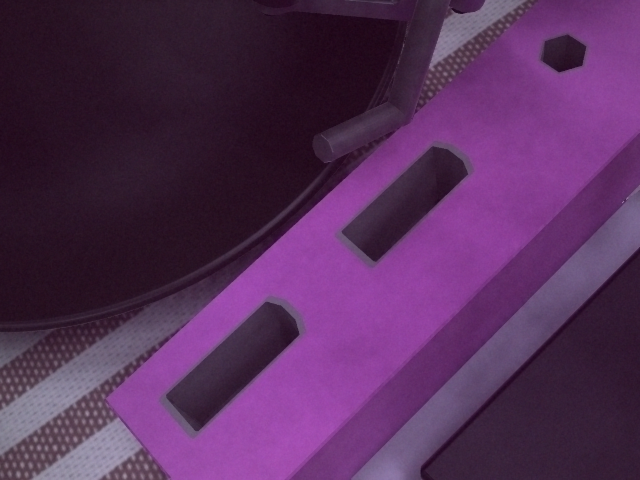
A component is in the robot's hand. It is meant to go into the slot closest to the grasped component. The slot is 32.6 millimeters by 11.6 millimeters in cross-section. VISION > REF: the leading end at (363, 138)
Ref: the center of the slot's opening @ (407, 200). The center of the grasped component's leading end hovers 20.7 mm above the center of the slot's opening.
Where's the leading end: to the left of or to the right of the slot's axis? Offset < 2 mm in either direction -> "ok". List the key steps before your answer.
Leading end at (363, 138), slot at (407, 200)
Gap along the axis ≈ 20.7 mm
Pushed straight in, it lands at (374, 183)
Its miss has a component of 28.2 px left
Scale that way ≈ 4.25 px/mm
Offset = 28.2 / 4.25 = 6.6 mm
=> left

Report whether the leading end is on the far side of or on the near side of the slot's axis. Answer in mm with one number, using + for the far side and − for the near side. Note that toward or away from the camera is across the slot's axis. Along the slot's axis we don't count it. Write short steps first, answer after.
Leading end at (363, 138), slot at (407, 200)
Gap along the axis ≈ 20.7 mm
Pushed straight in, it lands at (374, 183)
Its miss has a component of 23.1 px to the far side
Scale that way ≈ 3.71 px/mm
Offset = 23.1 / 3.71 = 6.2 mm
=> 6.2

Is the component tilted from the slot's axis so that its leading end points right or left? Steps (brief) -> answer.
Leading end at (363, 138)
30 mm back along its center line: (397, 19)
If it were straight, that would be at (343, 53)
The difference has a component of 59.9 px right
At about 5.29 px/mm, that's 59.9 / 5.29 = 11.3 mm
Its upper end leans asin(11.3 / 30) = 22° that way, so its leading end points left
=> left

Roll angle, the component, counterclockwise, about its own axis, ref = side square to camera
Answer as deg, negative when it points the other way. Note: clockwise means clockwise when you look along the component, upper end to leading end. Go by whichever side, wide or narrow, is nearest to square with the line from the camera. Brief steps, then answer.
Across its leading end, its midline runs from (354, 130) to (373, 145)
Square to the camera, that would run from (350, 134) to (377, 141)
So it's rolled about 35° clockwise
=> -35

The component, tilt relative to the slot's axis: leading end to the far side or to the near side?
near side

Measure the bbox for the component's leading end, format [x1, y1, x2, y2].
[314, 113, 408, 164]

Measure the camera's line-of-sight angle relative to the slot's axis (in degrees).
28°

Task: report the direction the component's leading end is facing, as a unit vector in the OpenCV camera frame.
[-0.18, 0.68, 0.71]

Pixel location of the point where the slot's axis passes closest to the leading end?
(399, 155)
